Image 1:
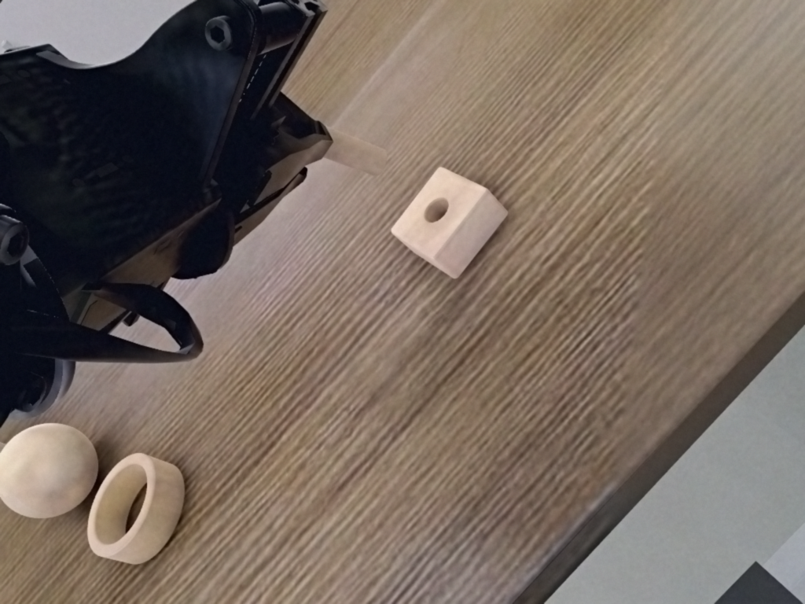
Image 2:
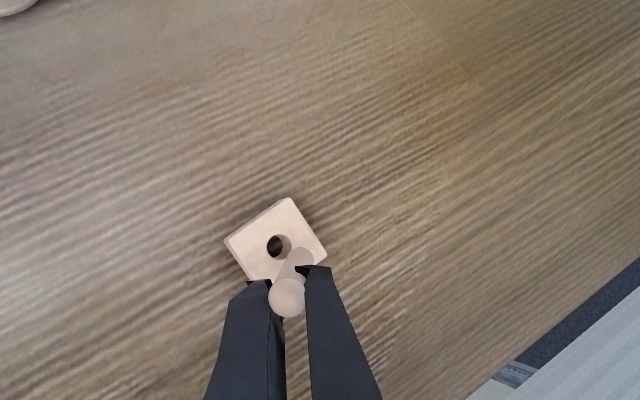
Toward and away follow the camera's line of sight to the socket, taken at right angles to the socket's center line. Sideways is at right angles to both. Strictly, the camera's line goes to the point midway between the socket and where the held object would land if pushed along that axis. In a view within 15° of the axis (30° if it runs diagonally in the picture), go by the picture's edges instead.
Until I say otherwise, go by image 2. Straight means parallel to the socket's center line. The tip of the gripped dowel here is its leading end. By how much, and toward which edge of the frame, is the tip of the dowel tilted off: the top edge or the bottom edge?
6° toward the top edge

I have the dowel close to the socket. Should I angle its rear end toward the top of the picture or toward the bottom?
Top

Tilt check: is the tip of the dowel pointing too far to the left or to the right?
right

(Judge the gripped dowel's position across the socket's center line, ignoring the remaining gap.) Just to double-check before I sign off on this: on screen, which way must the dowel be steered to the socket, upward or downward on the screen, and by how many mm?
Upward, 3.7 mm

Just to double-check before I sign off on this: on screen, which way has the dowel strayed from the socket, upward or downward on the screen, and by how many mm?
Downward, 3.7 mm
